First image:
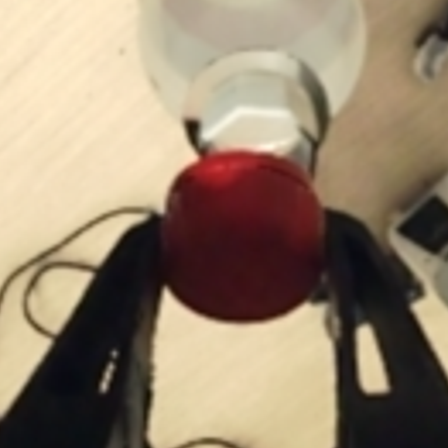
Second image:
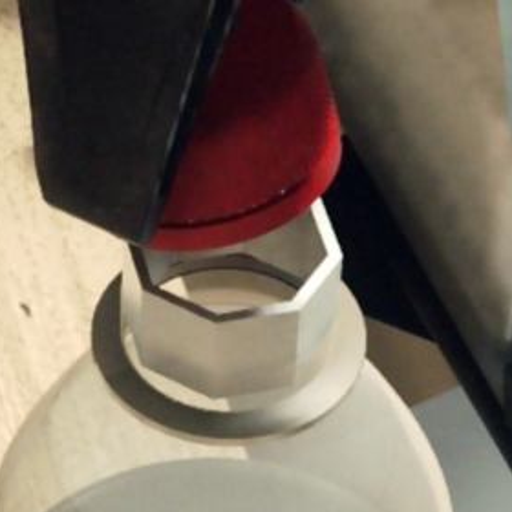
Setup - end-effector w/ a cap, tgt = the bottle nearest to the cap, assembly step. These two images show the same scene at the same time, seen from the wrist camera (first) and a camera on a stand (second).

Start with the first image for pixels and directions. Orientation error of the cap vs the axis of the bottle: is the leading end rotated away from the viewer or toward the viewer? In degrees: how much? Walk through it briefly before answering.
Leading end at x=242, y=203
10 mm back along its center line: x=242, y=248
If it were straight, that would be at x=243, y=239
The difference has a component of 10.3 px away from the viewer
At about 4.44 px/mm, that's 10.3 / 4.44 = 2.3 mm
Its tail end leans asin(2.3 / 10) = 13° that way, so its leading end points toward the viewer
Final answer: 13° toward
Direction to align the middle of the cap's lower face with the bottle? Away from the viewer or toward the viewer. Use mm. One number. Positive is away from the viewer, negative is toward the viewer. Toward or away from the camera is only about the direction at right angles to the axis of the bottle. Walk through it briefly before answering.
The first image: leading end at x=242, y=203, bottle at x=258, y=160
The second image: leading end at x=210, y=165, bottle at x=231, y=242
Let g be the gap along the axis, d the offset away from the first image's camera, and s the offset to the right in the first image
s ≈ -3.6 mm
In the first image it looks 7.9 mm out along the axis: 0.58 g + 0.82 d + 0.01 s = 7.9
In the second image it looks -2.7 mm across the axis (right is positive): -0.91 d - 0.41 s = -2.7
Solving: g = 7.2 mm, d = 4.6 mm
Final answer: -4.6
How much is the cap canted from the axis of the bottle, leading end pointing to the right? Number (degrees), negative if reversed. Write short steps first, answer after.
Leading end at x=242, y=203
10 mm back along its center line: x=242, y=248
If it were straight, that would be at x=243, y=239
The difference has a component of 1.1 px to the left
At about 5.35 px/mm, that's 1.1 / 5.35 = 0.2 mm
Its tail end leans asin(0.2 / 10) = 1° that way, so its leading end points to the right
Final answer: 1
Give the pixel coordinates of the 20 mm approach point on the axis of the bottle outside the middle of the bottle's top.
x=262, y=228
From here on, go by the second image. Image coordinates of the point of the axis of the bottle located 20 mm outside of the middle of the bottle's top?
x=235, y=116
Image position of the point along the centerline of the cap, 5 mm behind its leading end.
x=202, y=131
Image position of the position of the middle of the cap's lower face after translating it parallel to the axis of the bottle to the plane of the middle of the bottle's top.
x=209, y=209
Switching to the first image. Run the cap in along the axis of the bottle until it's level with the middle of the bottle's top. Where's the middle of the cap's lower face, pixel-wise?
x=241, y=180
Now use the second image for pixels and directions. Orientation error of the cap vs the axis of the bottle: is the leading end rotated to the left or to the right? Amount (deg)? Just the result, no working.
12° right
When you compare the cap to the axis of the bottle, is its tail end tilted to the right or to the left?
Left
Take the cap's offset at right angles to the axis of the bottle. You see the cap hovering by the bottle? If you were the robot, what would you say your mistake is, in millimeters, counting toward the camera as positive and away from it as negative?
-5.2 mm
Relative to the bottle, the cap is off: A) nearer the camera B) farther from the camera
B
